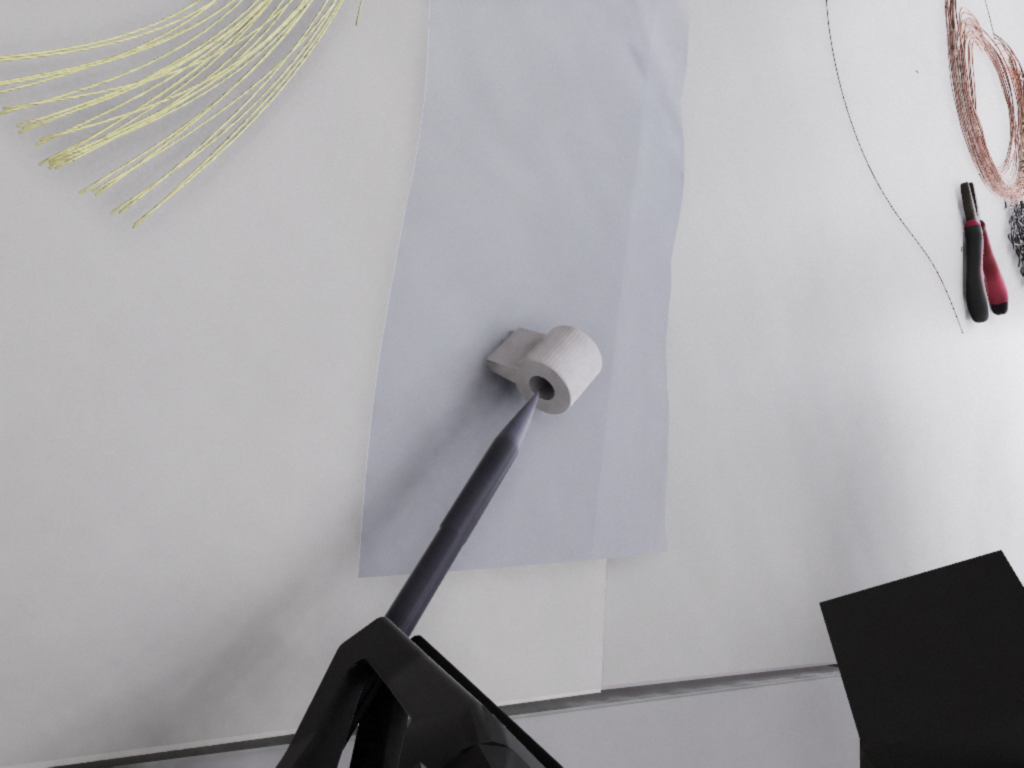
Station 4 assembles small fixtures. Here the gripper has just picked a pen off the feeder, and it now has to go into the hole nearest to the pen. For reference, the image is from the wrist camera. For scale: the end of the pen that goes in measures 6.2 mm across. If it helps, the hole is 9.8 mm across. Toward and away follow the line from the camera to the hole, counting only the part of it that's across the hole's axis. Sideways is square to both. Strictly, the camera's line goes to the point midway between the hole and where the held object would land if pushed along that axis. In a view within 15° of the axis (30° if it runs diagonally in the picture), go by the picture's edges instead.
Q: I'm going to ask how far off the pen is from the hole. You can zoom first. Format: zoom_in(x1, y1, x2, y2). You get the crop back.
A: zoom_in(460, 370, 560, 470)
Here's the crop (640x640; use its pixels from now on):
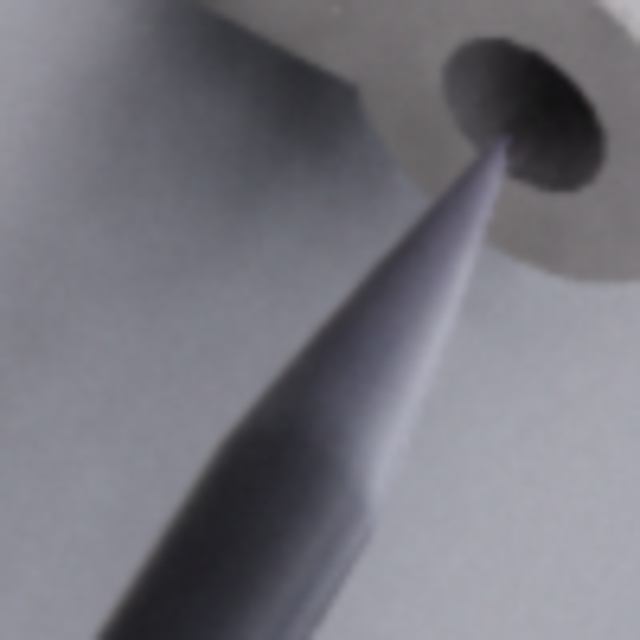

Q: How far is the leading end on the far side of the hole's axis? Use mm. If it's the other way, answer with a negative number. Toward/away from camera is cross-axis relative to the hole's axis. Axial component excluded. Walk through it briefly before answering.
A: Leading end at (504, 140), hole at (523, 115)
Gap along the axis ≈ 0.9 mm
Pushed straight in, it lands at (513, 130)
Its miss has a component of 18.0 px away from the camera
Scale that way ≈ 11.79 px/mm
Offset = 18.0 / 11.79 = 1.5 mm
Answer: 1.5

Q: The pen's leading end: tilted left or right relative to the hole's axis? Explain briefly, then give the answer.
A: Leading end at (504, 140)
20 mm back along its center line: (341, 413)
If it were straight, that would be at (289, 380)
The difference has a component of 61.1 px right
At about 20.32 px/mm, that's 61.1 / 20.32 = 3.0 mm
Its tail end leans asin(3.0 / 20) = 9° that way, so its leading end points left
Answer: Left

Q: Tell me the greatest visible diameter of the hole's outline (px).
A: 193 px

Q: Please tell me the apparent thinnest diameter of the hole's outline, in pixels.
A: 117 px

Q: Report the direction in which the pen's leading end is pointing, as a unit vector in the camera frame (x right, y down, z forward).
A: [0.42, -0.66, 0.62]
